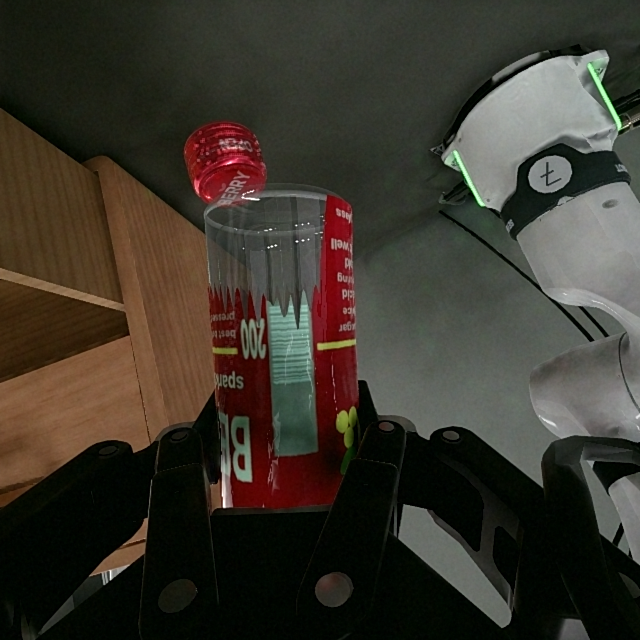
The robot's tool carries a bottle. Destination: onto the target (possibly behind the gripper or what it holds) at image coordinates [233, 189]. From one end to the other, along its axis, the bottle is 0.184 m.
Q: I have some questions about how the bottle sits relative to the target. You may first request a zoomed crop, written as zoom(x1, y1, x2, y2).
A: zoom(100, 120, 440, 460)
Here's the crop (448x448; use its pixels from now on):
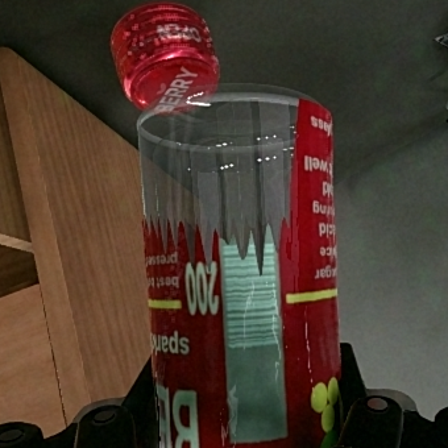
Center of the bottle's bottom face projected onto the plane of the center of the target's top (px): [225, 81]
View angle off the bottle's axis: 72.6 degrees
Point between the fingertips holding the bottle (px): [254, 368]
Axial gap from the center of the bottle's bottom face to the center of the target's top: 10.1 mm
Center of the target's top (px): [175, 91]
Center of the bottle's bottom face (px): [234, 112]
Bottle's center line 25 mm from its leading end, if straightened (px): [260, 191]
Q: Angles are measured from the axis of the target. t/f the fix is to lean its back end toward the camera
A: true
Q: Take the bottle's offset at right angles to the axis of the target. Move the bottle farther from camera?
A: No
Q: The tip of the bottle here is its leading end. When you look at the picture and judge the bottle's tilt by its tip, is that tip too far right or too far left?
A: The tip is too far right.
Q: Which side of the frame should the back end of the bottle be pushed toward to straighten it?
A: Right
